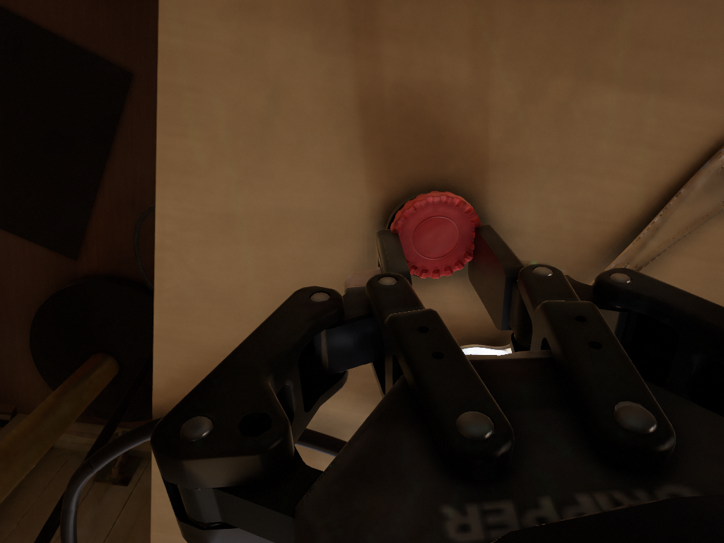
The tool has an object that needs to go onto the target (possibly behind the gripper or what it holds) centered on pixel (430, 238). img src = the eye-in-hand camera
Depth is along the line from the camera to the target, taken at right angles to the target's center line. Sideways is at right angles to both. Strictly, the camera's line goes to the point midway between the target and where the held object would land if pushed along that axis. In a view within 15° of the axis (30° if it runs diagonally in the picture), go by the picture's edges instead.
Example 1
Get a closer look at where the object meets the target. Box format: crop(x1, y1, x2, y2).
crop(300, 130, 500, 330)
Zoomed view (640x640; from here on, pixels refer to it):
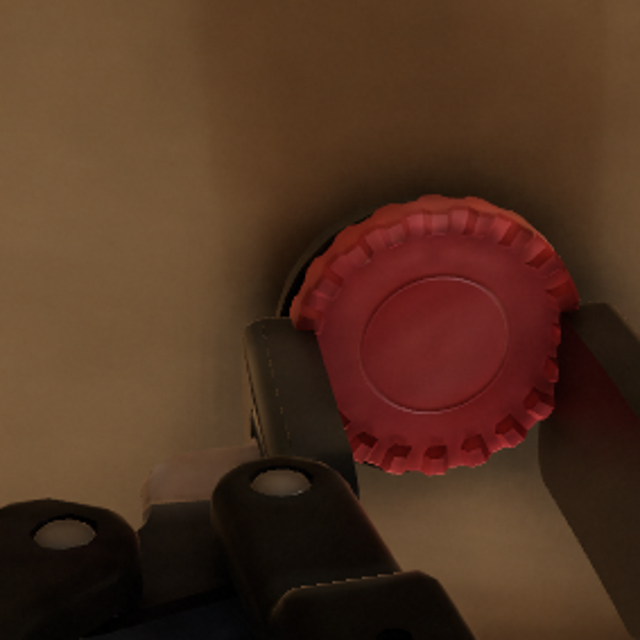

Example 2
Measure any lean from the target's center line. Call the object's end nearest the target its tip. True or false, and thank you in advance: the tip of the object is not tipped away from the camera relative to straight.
True

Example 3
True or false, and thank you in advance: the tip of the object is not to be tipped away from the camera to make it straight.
False

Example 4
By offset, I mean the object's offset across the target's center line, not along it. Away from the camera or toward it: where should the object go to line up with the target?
Away from it

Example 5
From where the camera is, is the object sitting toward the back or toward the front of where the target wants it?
front

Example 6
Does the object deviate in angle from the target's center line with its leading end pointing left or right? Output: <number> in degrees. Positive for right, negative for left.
0

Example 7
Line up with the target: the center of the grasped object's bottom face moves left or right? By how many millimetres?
left, 1.9 mm

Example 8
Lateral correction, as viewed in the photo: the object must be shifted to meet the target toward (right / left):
Left

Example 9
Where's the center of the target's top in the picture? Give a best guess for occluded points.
[416, 345]

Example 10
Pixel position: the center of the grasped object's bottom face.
[428, 329]

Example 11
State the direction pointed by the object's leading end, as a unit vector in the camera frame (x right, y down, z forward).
[-0.08, -0.49, 0.87]

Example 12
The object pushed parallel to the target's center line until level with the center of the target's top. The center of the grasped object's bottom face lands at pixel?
[424, 321]
